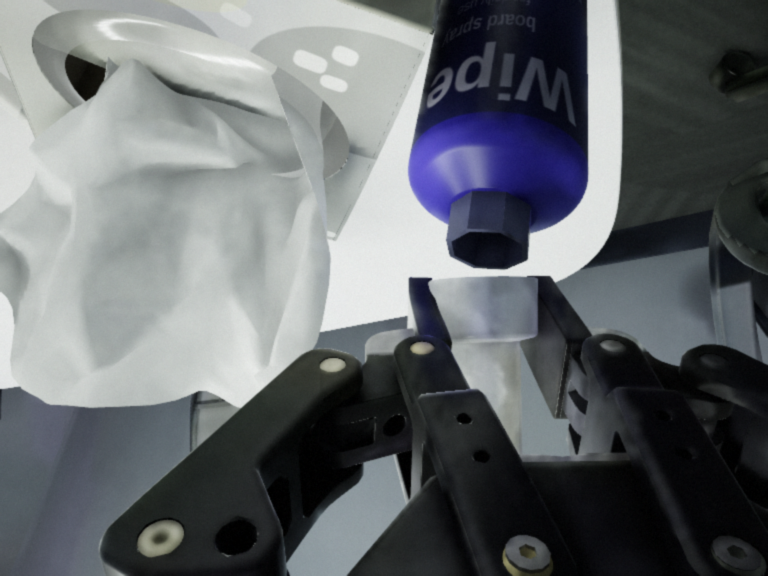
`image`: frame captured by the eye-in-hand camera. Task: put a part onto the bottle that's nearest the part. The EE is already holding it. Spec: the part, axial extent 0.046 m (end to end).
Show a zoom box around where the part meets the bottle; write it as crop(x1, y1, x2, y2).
crop(360, 160, 590, 390)
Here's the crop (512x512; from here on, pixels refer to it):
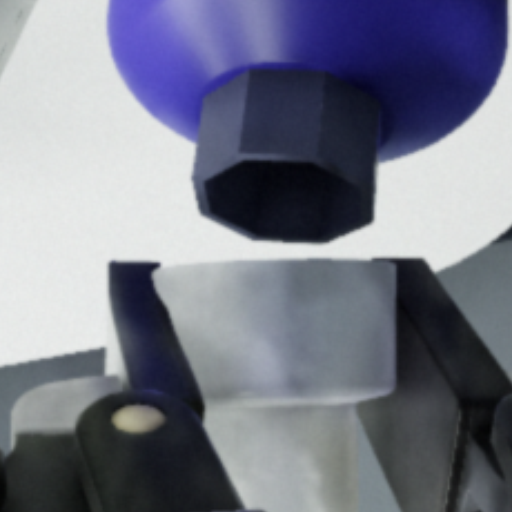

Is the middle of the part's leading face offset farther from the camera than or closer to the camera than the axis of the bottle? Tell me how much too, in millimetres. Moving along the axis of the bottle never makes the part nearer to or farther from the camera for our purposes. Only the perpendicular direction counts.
0.5 mm closer

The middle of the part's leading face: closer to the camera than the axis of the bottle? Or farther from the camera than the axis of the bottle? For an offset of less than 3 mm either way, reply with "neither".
neither

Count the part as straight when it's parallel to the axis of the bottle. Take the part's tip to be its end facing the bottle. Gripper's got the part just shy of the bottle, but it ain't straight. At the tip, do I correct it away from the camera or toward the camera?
Away

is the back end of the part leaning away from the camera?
yes

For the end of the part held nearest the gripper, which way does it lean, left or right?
right

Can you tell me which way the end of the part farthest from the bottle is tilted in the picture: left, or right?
Right
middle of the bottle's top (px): (283, 201)
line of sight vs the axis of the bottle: 61°
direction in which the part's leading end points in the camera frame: [-0.02, -1.00, 0.05]
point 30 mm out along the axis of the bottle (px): (255, 431)
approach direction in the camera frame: [0.17, -0.89, 0.42]
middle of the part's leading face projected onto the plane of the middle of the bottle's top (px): (280, 198)
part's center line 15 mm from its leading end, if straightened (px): (258, 383)
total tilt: 24°
